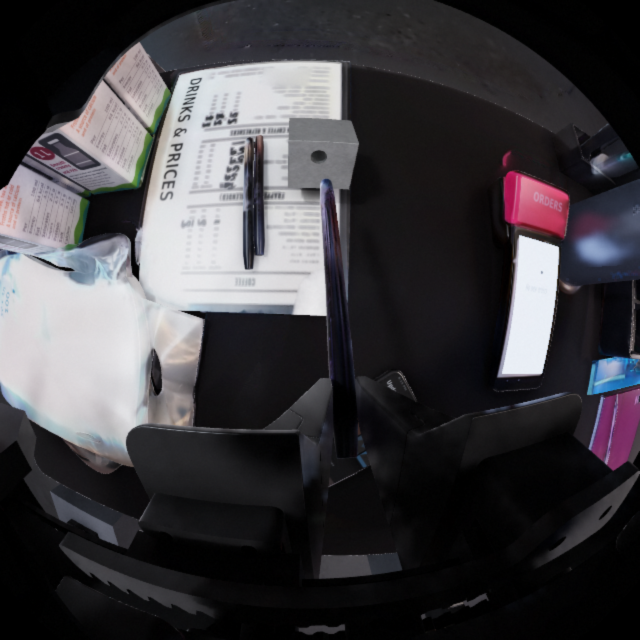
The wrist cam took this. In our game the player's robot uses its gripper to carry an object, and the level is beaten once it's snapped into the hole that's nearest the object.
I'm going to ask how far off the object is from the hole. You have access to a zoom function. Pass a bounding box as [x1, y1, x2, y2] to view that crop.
[280, 120, 400, 240]
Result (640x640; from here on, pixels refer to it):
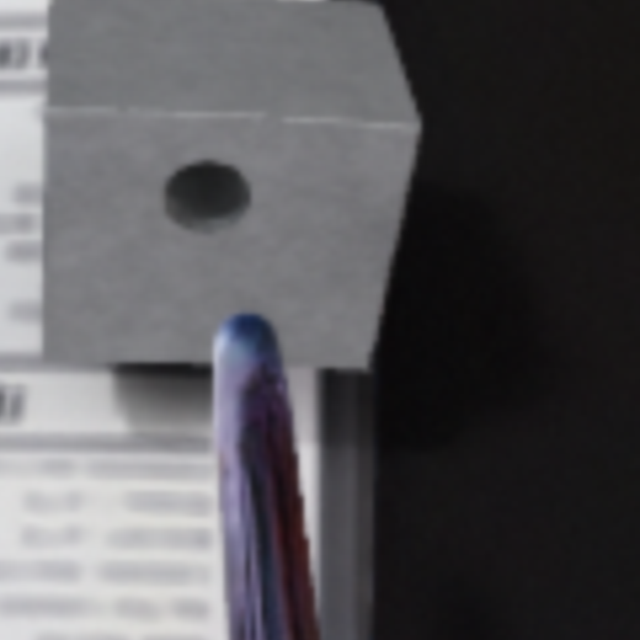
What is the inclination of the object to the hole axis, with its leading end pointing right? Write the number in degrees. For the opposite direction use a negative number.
1
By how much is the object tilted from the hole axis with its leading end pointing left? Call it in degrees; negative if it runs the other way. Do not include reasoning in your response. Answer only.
-1
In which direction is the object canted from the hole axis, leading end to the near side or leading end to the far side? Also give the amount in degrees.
6 deg to the far side
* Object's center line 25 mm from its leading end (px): (256, 448)
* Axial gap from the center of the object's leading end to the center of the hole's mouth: 35.1 mm
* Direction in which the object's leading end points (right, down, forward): [-0.04, -0.87, 0.49]
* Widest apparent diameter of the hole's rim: 90 px
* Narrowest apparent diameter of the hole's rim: 71 px
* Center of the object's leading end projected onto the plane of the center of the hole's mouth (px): (226, 192)
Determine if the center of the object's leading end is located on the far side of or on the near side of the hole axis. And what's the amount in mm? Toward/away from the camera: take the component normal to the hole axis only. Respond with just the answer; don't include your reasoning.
0.6 mm to the near side
